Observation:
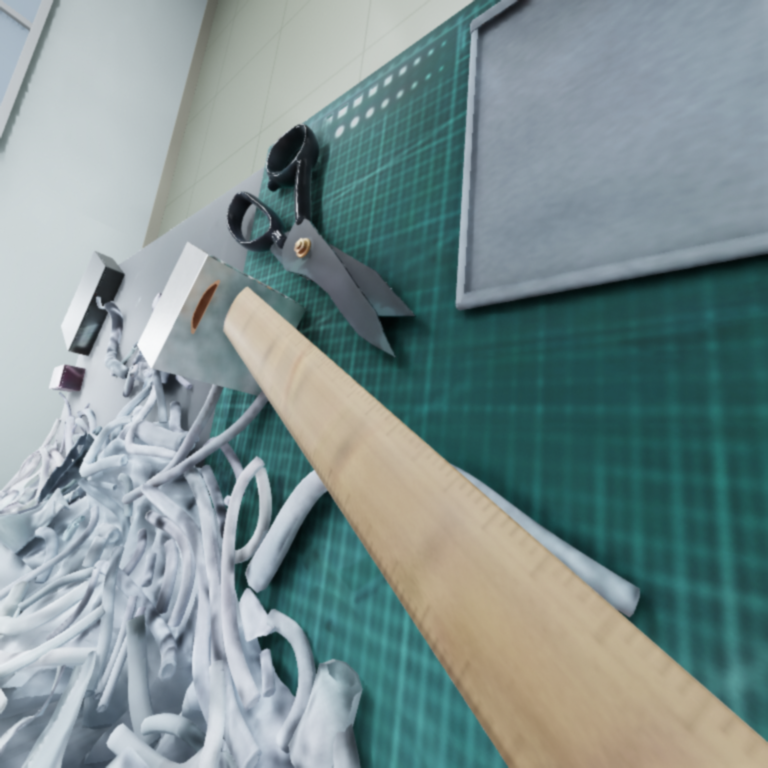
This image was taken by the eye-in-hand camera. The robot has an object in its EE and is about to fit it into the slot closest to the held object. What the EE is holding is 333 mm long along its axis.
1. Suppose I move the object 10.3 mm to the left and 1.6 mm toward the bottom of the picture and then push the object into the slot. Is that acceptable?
Not yet. Tilt the object's back end 8 deg to the right and 5 deg toward the bottom of the picture, pivoting on its leading end. Then make that move, and push it straight in.

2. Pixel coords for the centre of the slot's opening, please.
(202, 305)

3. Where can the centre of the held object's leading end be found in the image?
(233, 308)

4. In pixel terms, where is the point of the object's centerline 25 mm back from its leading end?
(245, 322)

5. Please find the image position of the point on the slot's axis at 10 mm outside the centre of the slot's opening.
(208, 311)

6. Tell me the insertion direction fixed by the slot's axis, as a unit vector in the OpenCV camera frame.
[-0.65, -0.44, 0.63]

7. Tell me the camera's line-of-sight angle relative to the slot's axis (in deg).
24

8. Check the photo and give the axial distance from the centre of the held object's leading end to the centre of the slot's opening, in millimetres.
18.3

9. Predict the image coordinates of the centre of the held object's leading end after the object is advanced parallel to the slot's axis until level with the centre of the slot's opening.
(220, 298)
